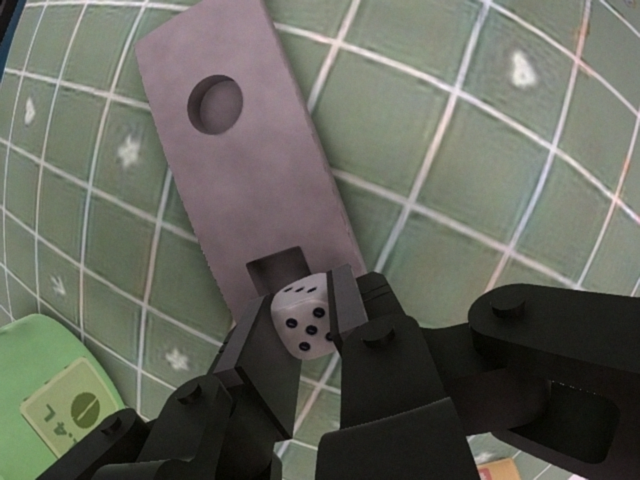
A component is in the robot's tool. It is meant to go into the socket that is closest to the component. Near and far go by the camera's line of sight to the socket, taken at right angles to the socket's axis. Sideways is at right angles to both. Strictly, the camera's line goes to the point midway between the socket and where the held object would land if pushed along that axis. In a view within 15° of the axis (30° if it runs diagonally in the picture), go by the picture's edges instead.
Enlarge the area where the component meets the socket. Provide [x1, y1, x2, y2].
[210, 160, 450, 400]
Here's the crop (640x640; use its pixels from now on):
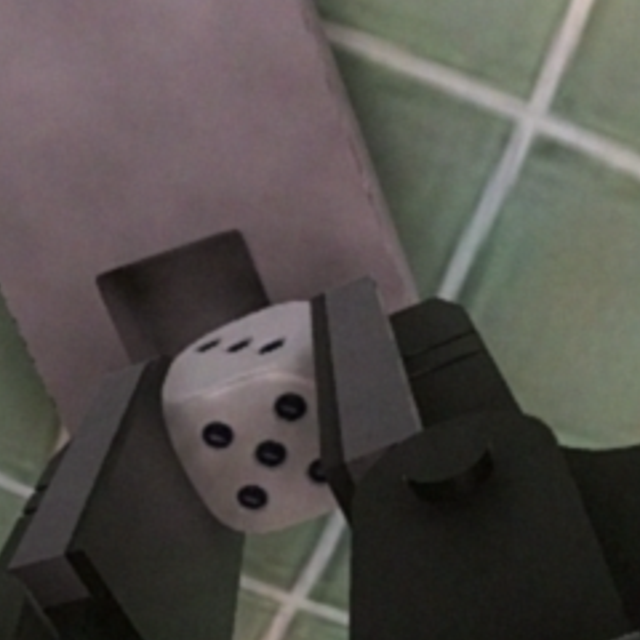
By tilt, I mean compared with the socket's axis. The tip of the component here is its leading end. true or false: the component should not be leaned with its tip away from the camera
true
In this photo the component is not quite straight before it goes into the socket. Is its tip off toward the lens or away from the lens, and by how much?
Away from the lens, 4°
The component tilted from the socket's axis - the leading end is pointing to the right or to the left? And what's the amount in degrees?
left, 5°
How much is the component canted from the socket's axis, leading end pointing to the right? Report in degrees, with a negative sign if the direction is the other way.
-5
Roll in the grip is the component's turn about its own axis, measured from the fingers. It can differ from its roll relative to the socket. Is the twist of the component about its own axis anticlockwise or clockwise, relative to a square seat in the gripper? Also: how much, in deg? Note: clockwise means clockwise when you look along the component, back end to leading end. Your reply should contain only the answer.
anticlockwise, 1°
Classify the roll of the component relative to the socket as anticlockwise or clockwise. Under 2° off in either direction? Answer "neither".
anticlockwise
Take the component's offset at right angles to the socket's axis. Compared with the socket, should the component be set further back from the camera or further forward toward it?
Further back
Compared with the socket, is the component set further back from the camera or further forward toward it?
Further forward
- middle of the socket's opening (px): (194, 326)
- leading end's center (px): (275, 380)
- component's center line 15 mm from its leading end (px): (271, 443)
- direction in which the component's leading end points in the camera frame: [0.01, -0.23, 0.97]
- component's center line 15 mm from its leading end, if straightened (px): (255, 445)
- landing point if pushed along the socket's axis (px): (294, 320)
